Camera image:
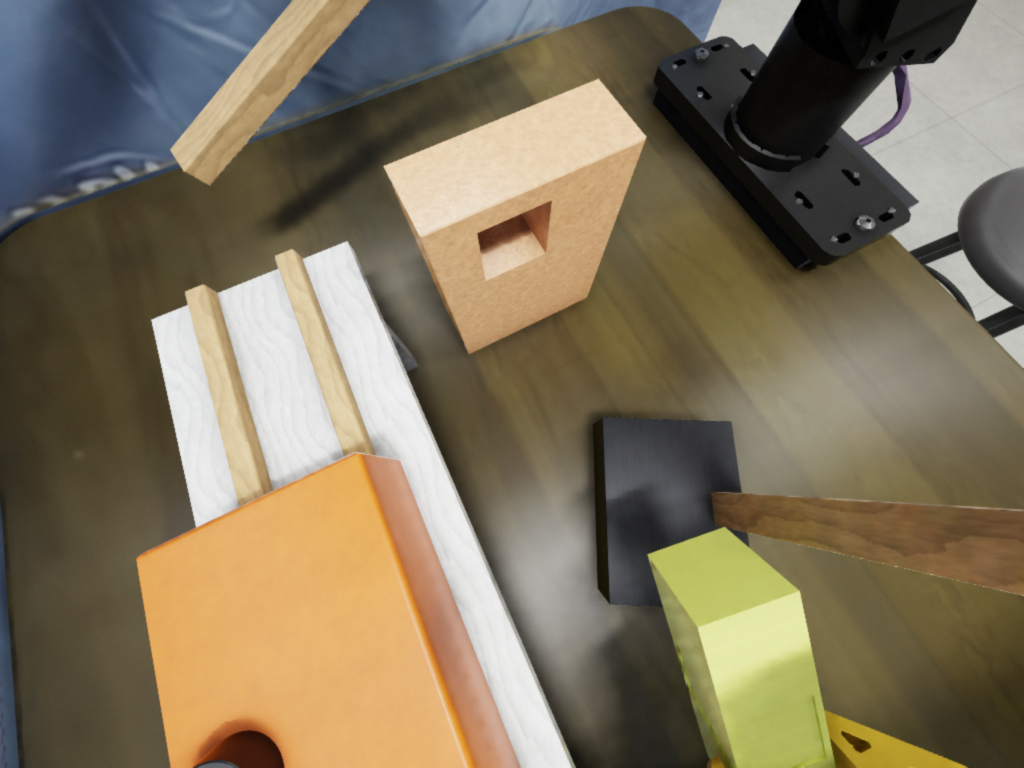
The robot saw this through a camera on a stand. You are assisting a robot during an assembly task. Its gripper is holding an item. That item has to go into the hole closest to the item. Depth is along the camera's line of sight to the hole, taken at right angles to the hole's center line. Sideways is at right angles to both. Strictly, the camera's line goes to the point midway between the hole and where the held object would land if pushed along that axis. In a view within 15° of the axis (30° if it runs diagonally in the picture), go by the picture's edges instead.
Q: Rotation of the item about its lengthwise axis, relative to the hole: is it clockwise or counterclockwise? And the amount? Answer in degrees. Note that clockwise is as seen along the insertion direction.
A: counterclockwise, 5.4°
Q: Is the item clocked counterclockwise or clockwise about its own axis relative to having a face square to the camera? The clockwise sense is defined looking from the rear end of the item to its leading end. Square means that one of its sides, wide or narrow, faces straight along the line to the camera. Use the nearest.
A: clockwise
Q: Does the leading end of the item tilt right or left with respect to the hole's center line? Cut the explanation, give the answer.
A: right
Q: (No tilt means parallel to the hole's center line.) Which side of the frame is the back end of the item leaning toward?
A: Left
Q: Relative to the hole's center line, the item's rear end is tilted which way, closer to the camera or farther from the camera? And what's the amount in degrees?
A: farther, 22.8°
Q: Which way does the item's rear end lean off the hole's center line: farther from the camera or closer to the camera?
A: farther
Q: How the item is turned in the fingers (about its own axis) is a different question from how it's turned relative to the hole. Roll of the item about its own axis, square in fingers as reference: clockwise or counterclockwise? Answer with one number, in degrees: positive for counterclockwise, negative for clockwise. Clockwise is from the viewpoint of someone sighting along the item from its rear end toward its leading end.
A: 6.4
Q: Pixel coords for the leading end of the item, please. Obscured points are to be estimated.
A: (713, 570)
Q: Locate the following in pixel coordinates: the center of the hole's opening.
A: (515, 244)
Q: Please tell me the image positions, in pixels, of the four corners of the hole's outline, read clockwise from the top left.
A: (477, 233), (552, 200), (545, 253), (485, 281)
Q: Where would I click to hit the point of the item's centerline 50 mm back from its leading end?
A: (744, 689)
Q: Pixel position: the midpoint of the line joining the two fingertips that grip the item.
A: (756, 731)
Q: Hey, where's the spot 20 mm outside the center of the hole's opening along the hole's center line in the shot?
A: (538, 281)
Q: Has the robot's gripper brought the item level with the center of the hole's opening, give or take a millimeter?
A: no
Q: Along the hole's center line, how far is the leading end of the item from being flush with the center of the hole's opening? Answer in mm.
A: 137 mm
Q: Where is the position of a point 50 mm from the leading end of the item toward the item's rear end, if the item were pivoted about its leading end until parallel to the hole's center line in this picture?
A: (820, 747)
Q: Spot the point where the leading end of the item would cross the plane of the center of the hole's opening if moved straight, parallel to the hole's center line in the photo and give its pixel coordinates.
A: (515, 244)
